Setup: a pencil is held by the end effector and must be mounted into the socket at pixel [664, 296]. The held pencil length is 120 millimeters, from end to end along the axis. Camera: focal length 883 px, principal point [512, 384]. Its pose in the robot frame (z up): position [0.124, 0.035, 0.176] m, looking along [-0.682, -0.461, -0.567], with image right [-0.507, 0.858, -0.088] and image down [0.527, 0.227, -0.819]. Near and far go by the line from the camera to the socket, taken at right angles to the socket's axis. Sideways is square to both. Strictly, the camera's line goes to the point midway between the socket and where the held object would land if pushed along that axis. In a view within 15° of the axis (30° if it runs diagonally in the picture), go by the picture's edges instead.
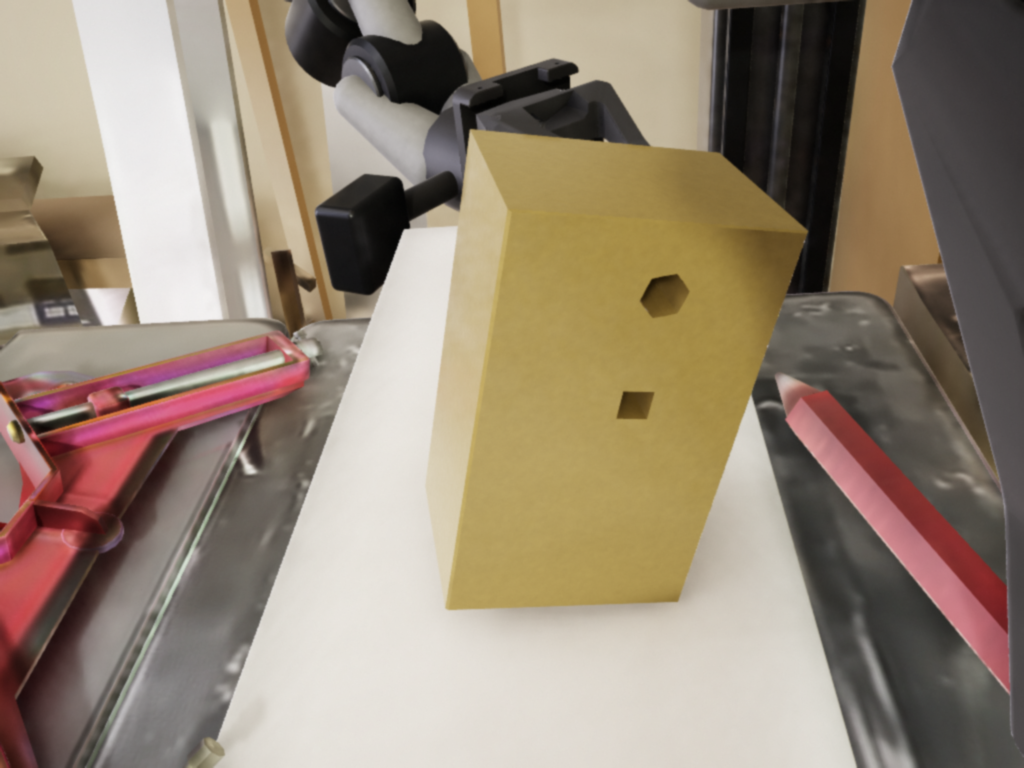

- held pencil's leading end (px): [776, 373]
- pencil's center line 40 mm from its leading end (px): [942, 563]
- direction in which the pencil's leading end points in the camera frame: [-0.28, -0.59, 0.75]
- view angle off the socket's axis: 35°
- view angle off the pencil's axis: 50°
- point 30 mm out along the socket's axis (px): [731, 391]
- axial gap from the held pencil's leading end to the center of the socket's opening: 23 mm
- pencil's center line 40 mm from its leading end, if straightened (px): [920, 551]
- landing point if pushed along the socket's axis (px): [721, 304]
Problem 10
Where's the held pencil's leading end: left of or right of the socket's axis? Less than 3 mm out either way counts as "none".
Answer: right
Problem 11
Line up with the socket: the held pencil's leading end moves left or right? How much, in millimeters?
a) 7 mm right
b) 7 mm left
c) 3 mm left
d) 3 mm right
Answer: b
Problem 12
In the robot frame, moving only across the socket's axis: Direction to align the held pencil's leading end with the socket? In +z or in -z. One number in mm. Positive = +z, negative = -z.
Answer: 4
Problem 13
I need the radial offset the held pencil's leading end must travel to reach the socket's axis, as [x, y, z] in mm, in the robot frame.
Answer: [6.9, -7.9, 3.6]
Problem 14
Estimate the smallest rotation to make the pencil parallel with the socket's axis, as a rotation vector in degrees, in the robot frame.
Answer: [3, -4, -5]
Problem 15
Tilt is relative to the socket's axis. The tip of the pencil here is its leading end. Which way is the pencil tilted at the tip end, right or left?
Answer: Left
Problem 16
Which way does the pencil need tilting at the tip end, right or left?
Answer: Right
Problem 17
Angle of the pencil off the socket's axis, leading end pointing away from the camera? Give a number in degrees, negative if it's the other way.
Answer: -7
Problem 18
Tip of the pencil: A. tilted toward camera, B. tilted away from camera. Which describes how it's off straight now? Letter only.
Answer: A
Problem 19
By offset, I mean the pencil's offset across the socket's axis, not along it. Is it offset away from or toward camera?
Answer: Away
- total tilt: 7°
